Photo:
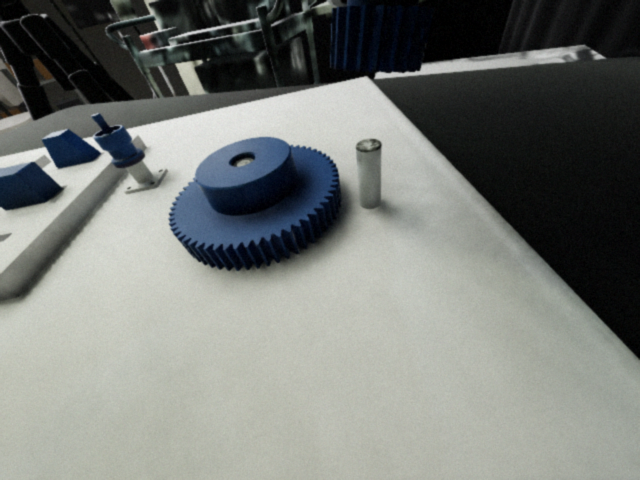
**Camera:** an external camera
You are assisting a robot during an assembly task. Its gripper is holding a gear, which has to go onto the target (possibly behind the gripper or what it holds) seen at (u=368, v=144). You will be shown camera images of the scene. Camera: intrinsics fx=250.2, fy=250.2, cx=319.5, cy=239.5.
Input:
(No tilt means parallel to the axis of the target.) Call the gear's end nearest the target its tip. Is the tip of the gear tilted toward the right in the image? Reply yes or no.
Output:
no
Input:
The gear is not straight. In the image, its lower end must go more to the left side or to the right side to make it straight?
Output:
right
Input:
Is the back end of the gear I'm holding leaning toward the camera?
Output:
No.
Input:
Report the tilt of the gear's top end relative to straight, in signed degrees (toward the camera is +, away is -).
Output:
-8°
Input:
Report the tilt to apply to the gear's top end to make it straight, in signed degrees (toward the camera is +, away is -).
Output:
+8°
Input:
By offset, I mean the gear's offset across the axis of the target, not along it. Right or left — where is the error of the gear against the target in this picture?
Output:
Right
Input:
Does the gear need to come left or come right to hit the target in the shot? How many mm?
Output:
Left, 1.9 mm
